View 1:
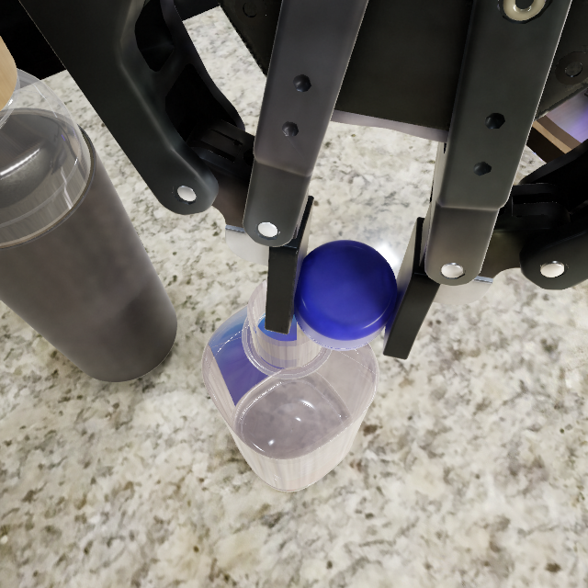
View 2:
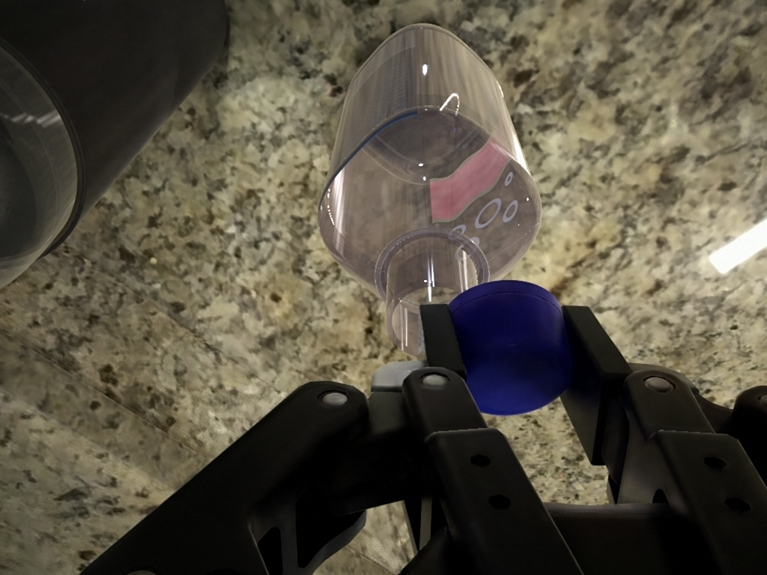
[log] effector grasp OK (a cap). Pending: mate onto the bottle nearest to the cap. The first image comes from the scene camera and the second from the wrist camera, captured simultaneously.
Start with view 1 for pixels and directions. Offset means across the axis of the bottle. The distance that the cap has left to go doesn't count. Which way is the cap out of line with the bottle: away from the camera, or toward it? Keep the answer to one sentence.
It is out of line away from the camera.

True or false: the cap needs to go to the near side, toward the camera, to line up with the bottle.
True

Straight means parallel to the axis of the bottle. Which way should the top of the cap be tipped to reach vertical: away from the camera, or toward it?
away

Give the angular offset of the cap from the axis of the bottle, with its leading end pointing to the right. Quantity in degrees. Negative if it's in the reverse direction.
0
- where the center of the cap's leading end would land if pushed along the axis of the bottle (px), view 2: [498, 311]
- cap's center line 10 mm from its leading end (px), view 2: [505, 352]
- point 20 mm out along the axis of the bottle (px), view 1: [285, 279]
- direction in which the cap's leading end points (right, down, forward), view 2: [0.00, -0.72, 0.69]
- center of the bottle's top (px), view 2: [434, 321]
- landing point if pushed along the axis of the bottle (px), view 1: [340, 308]
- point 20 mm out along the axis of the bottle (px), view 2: [436, 372]
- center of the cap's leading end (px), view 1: [341, 302]
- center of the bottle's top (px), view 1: [287, 309]
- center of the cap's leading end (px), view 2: [500, 321]

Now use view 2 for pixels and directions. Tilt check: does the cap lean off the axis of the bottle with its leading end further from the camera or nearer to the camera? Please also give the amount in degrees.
13° nearer
